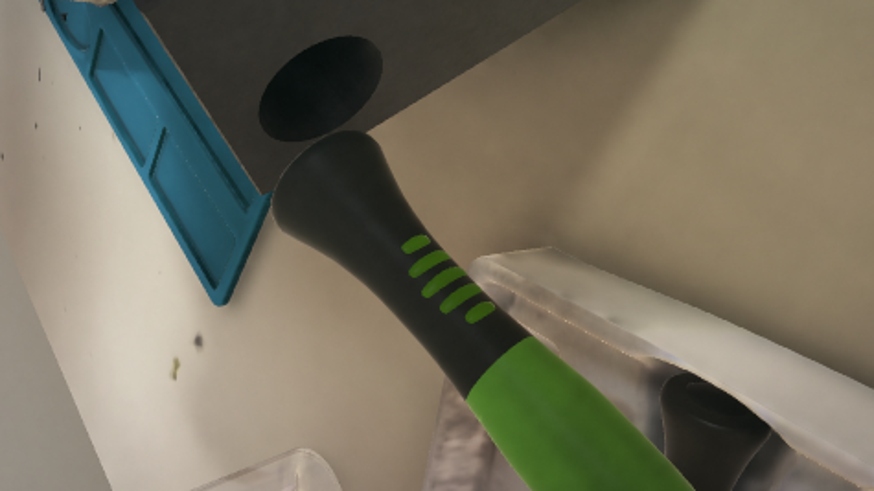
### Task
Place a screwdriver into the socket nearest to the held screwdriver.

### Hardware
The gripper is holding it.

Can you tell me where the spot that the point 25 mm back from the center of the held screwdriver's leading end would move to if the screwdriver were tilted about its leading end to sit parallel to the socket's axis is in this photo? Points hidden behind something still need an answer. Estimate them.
[411, 313]
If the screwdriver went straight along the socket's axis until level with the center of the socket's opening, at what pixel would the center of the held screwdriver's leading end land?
[281, 120]
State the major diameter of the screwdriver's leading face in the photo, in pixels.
124
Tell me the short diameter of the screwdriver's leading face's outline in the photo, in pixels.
62
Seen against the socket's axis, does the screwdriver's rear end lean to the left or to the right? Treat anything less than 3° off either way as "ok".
right
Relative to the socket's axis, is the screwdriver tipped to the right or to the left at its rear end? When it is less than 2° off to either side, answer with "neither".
right
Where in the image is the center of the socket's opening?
[322, 91]
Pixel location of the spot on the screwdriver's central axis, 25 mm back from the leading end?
[433, 298]
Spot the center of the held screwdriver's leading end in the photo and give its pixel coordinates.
[316, 172]
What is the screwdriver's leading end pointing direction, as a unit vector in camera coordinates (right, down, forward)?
[-0.64, -0.63, 0.45]
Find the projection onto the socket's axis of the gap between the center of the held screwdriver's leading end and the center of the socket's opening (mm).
10.7
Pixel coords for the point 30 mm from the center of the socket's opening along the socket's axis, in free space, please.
[434, 245]
